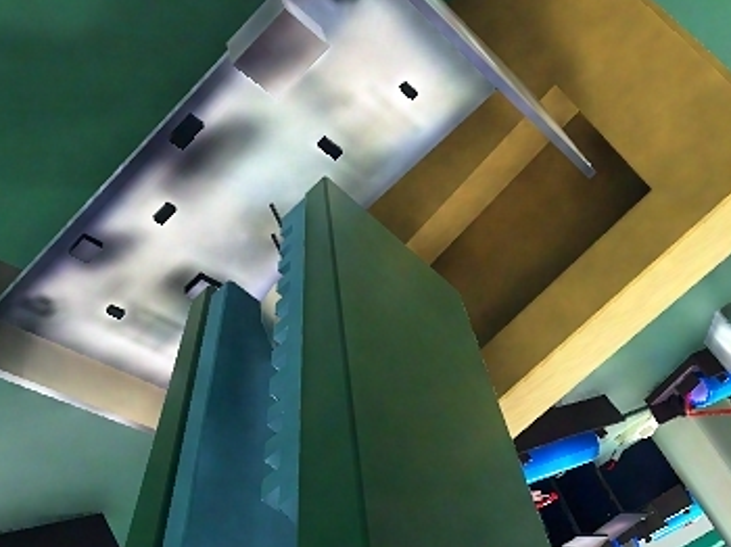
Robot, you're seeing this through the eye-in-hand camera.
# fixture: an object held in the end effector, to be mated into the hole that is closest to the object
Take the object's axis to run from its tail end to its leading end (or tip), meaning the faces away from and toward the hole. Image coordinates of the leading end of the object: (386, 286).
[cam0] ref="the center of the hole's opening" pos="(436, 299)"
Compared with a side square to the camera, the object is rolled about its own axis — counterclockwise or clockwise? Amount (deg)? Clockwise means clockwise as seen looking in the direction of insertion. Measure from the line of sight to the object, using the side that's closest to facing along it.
Clockwise, 25 degrees
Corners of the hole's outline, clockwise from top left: (555, 84), (652, 189), (333, 487), (278, 381)
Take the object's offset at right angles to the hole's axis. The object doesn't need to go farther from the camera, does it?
No, it doesn't.
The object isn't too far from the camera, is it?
Yes, it is.
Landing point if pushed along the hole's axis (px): (420, 290)
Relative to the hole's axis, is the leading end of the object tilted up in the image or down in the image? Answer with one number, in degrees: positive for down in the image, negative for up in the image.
20
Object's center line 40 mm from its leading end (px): (173, 150)
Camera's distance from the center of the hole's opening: 13.2 cm
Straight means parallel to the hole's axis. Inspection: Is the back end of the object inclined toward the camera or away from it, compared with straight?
The back end is inclined 9° away from the camera.
